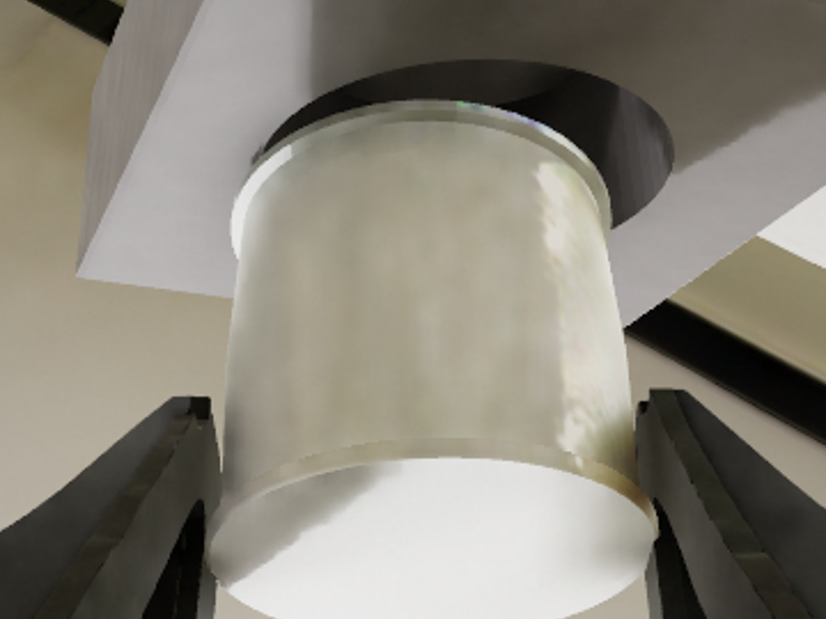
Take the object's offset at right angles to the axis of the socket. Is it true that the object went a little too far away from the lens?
Yes

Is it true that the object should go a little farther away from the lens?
No

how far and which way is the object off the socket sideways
6 mm left

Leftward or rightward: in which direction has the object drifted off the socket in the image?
Leftward

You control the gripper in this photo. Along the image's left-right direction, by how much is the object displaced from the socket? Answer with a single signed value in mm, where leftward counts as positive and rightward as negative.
+6 mm

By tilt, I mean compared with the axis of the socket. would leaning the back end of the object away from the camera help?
yes

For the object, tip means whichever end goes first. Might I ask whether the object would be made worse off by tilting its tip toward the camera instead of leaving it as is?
No

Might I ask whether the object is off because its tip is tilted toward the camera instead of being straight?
No
